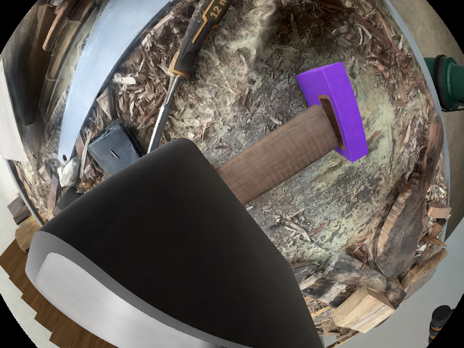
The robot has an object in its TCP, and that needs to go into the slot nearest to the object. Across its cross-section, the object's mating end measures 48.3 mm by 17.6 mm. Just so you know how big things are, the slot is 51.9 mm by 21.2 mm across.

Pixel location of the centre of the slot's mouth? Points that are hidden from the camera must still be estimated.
x=332, y=122
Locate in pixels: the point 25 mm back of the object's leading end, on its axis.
x=309, y=137
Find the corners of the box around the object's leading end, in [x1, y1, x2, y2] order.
[315, 103, 340, 145]
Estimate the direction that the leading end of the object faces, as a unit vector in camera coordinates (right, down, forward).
[0.82, -0.53, -0.22]
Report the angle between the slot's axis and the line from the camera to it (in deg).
66
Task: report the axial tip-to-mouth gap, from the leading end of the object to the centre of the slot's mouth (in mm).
4
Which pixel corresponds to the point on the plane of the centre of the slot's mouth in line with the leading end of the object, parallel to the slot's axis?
x=331, y=122
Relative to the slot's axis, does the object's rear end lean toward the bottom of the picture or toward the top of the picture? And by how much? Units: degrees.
6 degrees down
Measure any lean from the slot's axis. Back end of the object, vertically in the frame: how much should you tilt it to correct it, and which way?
6°, up
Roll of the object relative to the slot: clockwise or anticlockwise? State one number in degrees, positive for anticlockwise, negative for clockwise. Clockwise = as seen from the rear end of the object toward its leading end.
-1
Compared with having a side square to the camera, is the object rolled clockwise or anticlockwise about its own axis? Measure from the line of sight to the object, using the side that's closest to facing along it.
Clockwise
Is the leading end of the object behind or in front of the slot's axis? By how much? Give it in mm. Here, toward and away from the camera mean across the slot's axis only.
Can't tell exactly from this view: probably between 8 mm in front and 4 mm behind. A closer look or another angle would help.
